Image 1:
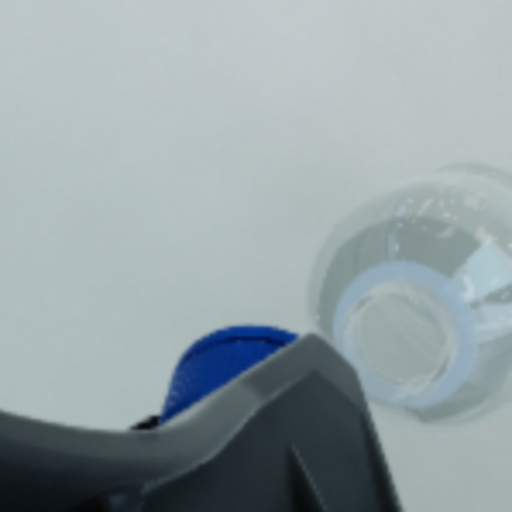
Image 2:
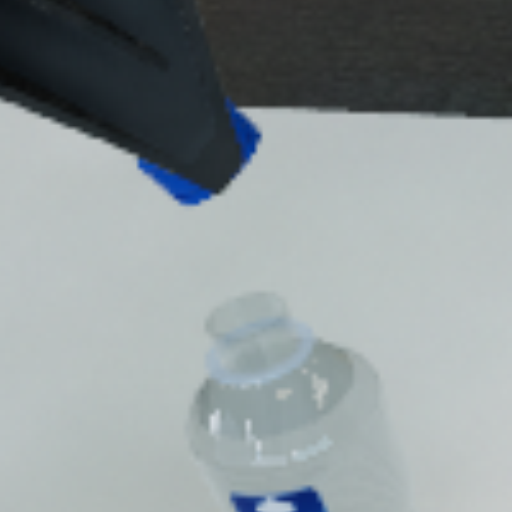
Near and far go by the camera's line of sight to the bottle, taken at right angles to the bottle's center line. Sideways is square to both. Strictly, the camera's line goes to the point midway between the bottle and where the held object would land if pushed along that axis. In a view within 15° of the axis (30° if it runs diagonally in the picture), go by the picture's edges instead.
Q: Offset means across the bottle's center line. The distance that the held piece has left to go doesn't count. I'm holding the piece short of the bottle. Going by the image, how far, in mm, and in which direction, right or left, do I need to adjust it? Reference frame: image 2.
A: 9 mm, left

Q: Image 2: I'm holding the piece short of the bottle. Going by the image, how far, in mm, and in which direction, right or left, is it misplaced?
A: 9 mm, right

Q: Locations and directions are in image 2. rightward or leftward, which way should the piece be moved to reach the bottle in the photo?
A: leftward

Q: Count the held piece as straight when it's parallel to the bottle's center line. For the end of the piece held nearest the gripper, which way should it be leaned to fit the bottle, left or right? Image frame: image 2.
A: right

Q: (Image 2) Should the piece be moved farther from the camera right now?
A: No

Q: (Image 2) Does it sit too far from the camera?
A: Yes.

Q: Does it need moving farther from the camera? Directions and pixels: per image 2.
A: No.
